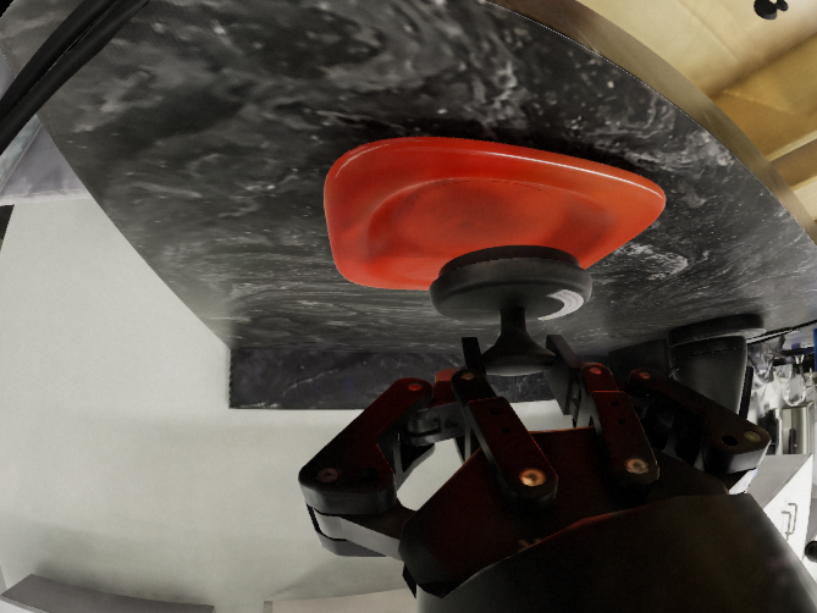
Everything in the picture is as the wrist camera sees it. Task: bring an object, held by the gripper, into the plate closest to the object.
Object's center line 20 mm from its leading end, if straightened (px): (513, 316)
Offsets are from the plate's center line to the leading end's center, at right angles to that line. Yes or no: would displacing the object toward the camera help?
No
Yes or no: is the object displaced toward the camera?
Yes
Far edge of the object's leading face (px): (509, 295)
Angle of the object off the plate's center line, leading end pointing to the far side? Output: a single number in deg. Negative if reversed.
1
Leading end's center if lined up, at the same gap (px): (485, 281)
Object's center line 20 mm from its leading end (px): (512, 315)
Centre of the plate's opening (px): (482, 249)
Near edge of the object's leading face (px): (509, 245)
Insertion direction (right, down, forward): [-0.04, -0.98, 0.19]
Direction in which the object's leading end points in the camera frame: [-0.03, -0.98, 0.20]
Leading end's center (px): (509, 274)
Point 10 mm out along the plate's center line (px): (484, 267)
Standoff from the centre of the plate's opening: 17 mm
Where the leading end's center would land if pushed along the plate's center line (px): (506, 241)
